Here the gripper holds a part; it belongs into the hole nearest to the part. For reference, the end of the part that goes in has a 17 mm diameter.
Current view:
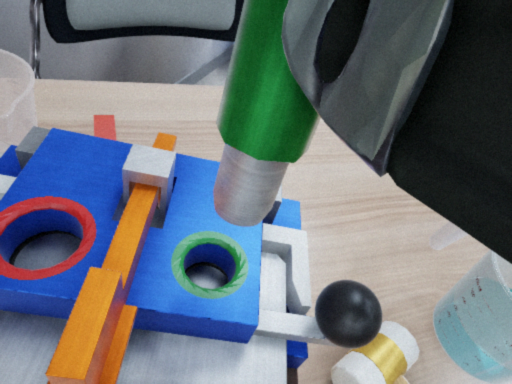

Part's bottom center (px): (239, 210)
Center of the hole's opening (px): (210, 262)
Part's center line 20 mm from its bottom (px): (258, 150)
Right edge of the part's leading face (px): (264, 217)
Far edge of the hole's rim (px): (217, 240)
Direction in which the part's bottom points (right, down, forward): [-0.27, 0.79, 0.55]
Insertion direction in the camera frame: [-0.23, 0.66, 0.71]
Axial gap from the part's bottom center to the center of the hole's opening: 32.2 mm
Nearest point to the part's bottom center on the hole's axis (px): (226, 203)
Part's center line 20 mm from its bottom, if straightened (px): (255, 159)
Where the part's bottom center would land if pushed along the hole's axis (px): (220, 268)
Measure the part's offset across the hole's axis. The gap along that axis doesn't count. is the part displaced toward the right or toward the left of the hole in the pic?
toward the right
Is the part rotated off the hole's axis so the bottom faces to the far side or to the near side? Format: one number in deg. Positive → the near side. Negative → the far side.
12
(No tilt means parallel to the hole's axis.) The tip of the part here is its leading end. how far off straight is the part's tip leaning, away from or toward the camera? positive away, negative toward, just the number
-12°
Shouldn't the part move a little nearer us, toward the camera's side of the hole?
No
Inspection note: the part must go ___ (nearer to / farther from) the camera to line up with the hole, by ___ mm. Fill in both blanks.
Farther from, 1.3 mm
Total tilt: 12 degrees
